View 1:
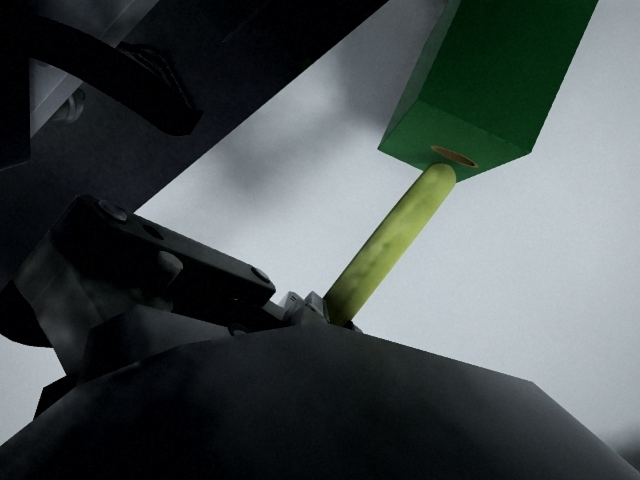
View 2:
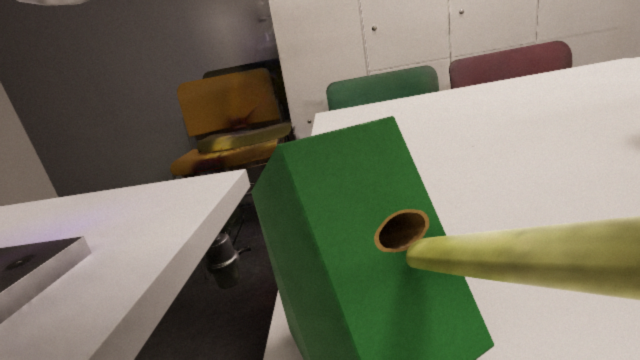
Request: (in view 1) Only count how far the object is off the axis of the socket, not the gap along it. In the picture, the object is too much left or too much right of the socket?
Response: Too much left
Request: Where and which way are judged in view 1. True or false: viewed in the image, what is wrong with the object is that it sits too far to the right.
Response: False
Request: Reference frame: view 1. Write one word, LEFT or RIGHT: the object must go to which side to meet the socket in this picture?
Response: RIGHT
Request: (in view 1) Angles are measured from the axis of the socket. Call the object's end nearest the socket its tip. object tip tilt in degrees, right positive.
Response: 13
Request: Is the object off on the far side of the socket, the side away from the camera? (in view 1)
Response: Yes
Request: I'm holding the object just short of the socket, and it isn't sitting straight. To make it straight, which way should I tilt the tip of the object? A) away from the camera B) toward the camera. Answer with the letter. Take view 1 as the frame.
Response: B
